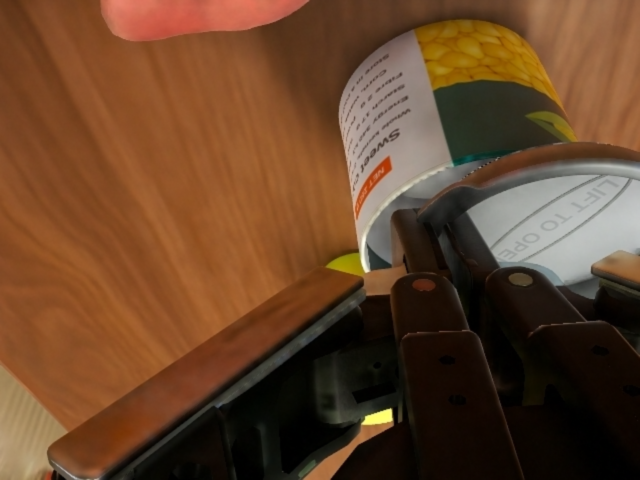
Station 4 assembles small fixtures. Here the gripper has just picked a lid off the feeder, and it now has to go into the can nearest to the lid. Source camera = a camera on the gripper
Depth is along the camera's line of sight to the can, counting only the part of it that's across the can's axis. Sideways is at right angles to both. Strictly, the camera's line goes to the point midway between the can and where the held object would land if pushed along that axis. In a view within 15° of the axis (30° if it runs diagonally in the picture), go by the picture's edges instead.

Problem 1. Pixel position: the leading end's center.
(547, 223)
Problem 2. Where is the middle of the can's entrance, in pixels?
(481, 241)
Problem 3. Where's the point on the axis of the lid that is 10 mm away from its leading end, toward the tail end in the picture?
(554, 256)
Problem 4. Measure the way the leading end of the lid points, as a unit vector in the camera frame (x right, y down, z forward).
[0.02, -0.81, 0.59]
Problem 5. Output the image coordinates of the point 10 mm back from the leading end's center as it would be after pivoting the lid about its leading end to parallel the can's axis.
(559, 254)
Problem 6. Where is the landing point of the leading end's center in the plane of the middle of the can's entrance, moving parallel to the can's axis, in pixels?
(541, 207)
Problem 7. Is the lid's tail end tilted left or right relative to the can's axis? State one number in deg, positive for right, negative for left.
-7
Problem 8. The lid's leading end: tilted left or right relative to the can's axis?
Right
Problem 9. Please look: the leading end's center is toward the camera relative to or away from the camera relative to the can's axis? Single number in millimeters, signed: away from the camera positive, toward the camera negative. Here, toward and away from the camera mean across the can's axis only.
-6.0
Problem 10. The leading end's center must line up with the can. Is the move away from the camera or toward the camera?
Away
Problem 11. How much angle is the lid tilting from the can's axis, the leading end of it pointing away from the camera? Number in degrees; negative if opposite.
-1
